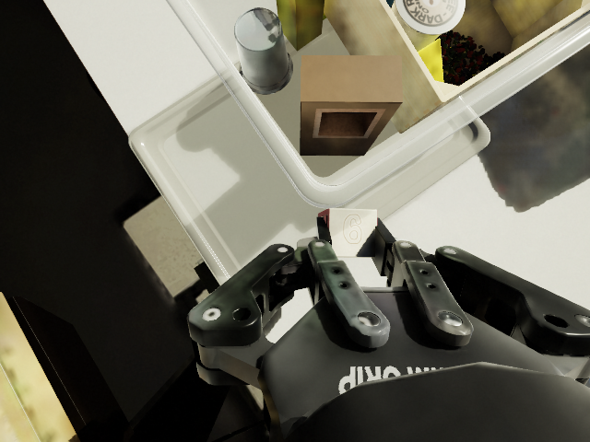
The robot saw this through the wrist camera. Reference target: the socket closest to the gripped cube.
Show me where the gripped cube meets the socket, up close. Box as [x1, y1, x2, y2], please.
[240, 70, 490, 320]
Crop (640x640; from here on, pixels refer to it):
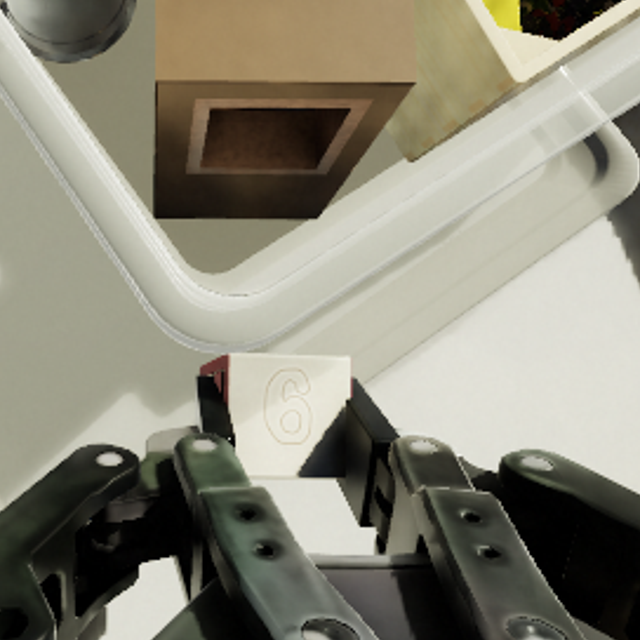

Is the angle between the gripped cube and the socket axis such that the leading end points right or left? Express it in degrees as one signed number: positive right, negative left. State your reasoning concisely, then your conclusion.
Leading end at (269, 361)
20 mm back along its center line: (269, 438)
If it were straight, that would be at (270, 438)
The difference has a component of 0.2 px left
At about 3.97 px/mm, that's 0.2 / 3.97 = 0.1 mm
Its rear end leans asin(0.1 / 20) = 0° that way
Answer: 0

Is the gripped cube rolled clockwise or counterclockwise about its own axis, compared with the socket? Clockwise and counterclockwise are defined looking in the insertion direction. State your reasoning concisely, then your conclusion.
Across its leading end, its midline runs from (212, 359) to (325, 363)
Matched to the socket, that would run from (211, 360) to (328, 362)
So it's rolled about 9° clockwise
Answer: clockwise

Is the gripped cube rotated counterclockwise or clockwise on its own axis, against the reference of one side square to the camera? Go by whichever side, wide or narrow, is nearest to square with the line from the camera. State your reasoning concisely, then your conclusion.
Across its leading end, its midline runs from (212, 359) to (325, 363)
Square to the camera, that would run from (211, 362) to (330, 361)
So it's rolled about 19° clockwise
Answer: clockwise

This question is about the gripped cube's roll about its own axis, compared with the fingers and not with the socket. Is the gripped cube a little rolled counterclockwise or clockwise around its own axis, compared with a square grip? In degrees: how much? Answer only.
9° clockwise

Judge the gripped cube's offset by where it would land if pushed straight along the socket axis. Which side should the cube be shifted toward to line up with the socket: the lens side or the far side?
the lens side

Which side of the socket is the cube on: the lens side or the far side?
the far side

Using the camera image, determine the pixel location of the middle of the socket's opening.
(268, 141)

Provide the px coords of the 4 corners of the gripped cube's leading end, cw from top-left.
(199, 366), (228, 351), (351, 356), (303, 369)

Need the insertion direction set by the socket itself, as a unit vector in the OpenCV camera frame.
[0.02, -0.99, 0.10]

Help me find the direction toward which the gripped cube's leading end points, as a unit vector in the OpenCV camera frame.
[0.02, -1.00, 0.09]

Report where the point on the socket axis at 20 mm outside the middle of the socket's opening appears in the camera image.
(268, 213)

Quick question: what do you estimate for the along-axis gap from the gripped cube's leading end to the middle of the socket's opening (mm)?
59.0

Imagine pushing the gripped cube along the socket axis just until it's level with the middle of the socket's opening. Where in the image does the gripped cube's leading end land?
(268, 144)

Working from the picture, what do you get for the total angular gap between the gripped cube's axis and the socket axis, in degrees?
1
